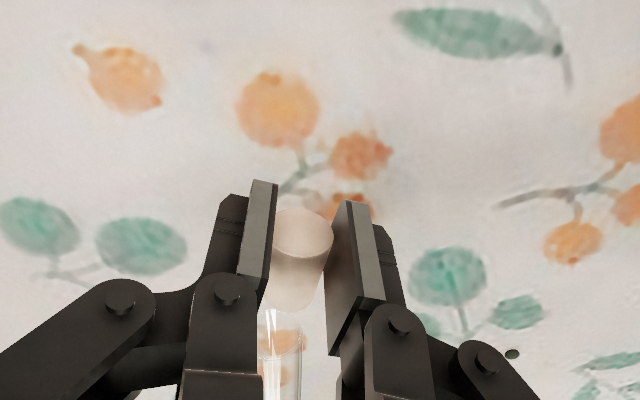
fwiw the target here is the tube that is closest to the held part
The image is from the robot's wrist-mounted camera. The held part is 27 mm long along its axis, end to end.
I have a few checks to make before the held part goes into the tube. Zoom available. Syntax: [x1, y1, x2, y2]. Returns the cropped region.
[150, 170, 380, 400]
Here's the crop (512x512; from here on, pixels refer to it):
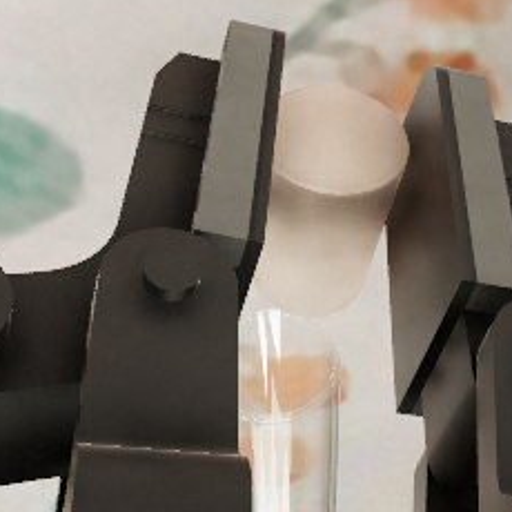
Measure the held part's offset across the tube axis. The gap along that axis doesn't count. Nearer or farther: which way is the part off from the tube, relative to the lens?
Farther
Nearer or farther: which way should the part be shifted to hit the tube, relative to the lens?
Nearer
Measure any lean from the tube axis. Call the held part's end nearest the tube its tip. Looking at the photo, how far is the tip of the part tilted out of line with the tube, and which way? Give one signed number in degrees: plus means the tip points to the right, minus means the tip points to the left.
-6°
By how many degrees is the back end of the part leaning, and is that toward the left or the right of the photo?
6°, toward the right.
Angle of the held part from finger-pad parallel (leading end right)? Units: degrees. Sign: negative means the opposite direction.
7
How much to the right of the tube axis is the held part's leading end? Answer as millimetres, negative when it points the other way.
5.1
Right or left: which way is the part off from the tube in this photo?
It's off to the right.
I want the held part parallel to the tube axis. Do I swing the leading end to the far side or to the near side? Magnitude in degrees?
6° to the near side
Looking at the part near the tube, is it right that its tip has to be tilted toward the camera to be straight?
Yes
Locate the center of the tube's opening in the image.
(270, 360)
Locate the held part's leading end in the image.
(307, 272)
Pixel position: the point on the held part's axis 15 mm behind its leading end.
(320, 200)
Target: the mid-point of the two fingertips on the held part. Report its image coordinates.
(336, 138)
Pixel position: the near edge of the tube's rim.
(270, 412)
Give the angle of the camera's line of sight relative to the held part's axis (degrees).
38
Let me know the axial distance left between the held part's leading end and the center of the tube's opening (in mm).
9.6
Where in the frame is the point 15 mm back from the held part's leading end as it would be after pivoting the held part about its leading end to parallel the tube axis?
(308, 191)
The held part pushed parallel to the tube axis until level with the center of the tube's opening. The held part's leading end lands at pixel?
(307, 319)
